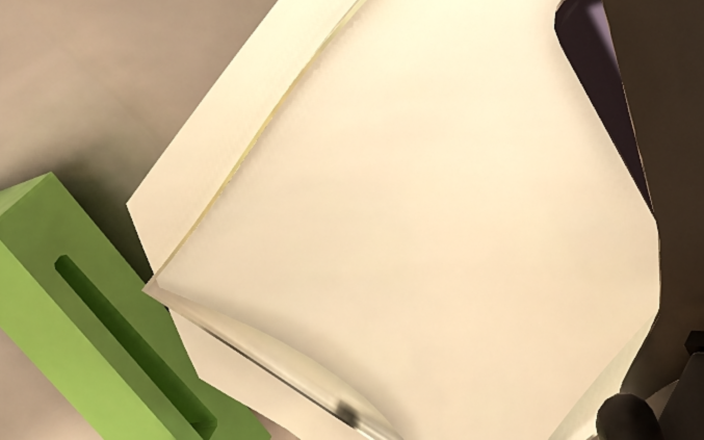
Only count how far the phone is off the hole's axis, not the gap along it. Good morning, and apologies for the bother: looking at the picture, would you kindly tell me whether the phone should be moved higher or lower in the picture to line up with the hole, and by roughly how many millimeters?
Lower, by 22.7 mm
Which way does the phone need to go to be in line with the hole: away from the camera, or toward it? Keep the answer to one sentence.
It needs to go toward the camera.
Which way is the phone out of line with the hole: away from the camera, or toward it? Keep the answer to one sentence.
It is out of line away from the camera.
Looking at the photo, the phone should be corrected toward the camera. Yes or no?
Yes
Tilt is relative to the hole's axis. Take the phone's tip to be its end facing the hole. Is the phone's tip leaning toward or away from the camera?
It's leaning toward the camera.
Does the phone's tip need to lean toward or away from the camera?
It needs to lean away from the camera.
